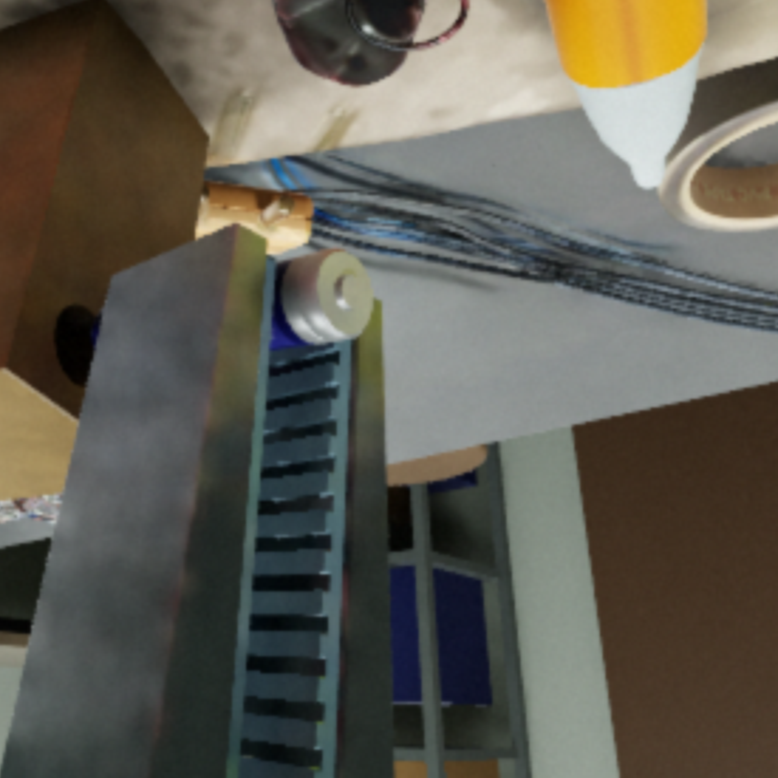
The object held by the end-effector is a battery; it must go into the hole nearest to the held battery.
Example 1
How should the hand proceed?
Swing the battery's back end 22° away from the viewer, pivoting on its leading end. Then push it straight in.

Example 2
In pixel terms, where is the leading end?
(119, 337)

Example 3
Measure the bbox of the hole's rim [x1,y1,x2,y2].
[54, 303, 106, 387]

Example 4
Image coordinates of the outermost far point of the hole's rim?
(105, 341)

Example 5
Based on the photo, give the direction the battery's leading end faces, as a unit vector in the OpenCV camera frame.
[-0.70, 0.12, 0.71]

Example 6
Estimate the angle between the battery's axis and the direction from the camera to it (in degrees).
35°

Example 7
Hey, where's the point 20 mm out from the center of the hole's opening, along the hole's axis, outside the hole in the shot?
(200, 322)

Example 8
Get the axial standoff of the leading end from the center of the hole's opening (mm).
6.3 mm

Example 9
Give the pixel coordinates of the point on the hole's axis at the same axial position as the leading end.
(117, 338)
